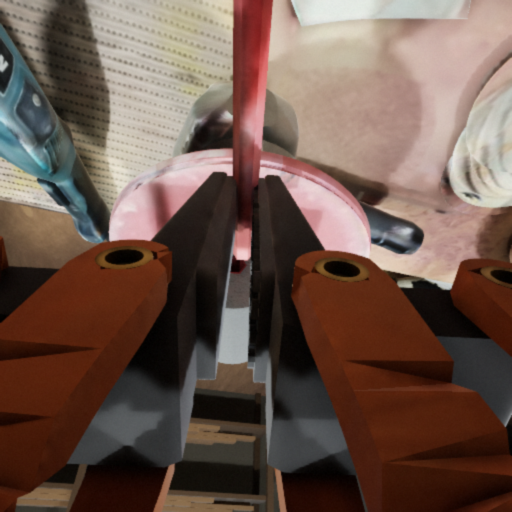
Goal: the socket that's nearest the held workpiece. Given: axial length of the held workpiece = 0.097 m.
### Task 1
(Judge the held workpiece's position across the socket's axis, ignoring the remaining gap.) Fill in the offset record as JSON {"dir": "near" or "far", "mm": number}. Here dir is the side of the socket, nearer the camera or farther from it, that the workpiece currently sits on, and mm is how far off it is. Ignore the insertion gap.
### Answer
{"dir": "near", "mm": 3.8}
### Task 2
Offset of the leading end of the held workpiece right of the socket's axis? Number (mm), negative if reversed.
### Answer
3.1
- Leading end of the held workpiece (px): [242, 252]
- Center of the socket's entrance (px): [234, 264]
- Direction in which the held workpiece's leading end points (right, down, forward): [-0.05, 0.61, 0.79]
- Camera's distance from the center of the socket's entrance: 14.3 cm
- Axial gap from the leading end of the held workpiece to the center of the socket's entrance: 12.3 mm
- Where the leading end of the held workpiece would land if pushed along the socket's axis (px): [241, 272]
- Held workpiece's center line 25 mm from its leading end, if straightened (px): [245, 201]
